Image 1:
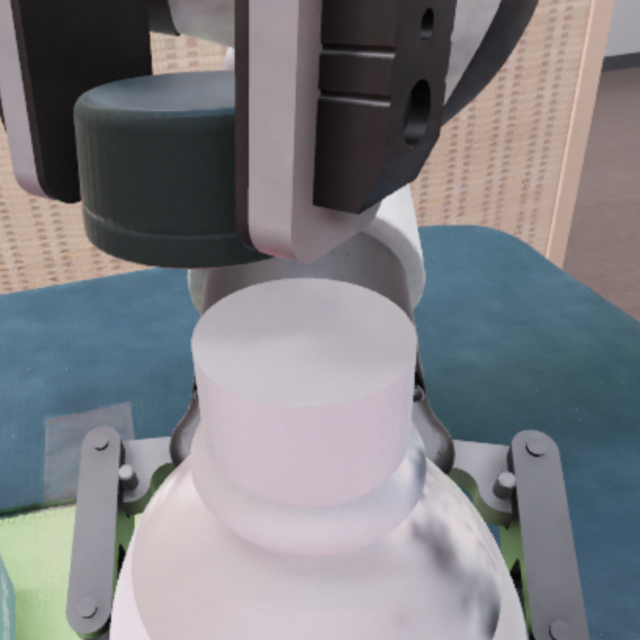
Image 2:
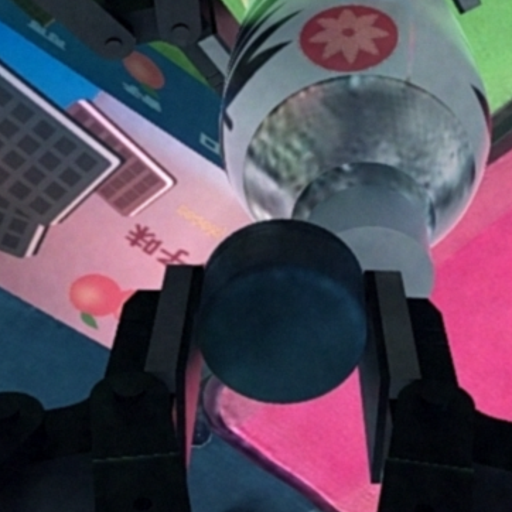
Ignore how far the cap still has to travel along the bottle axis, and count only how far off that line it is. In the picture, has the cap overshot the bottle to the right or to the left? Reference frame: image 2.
It has overshot to the left.

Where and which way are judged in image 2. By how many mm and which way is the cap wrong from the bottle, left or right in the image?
17 mm left

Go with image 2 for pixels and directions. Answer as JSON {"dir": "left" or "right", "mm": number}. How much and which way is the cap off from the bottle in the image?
{"dir": "left", "mm": 17}

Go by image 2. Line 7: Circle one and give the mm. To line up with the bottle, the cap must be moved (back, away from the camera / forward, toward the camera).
Back, away from the camera, 6 mm

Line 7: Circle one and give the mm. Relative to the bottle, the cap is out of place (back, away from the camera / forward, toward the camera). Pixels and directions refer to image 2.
Forward, toward the camera, 6 mm

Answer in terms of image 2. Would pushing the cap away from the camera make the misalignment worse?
No

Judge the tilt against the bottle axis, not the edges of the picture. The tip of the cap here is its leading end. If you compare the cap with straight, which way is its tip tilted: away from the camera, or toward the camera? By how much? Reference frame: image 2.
Away from the camera, 5 degrees

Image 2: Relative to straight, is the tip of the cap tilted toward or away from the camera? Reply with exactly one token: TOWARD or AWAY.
AWAY

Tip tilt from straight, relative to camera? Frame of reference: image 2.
5° away from the camera.
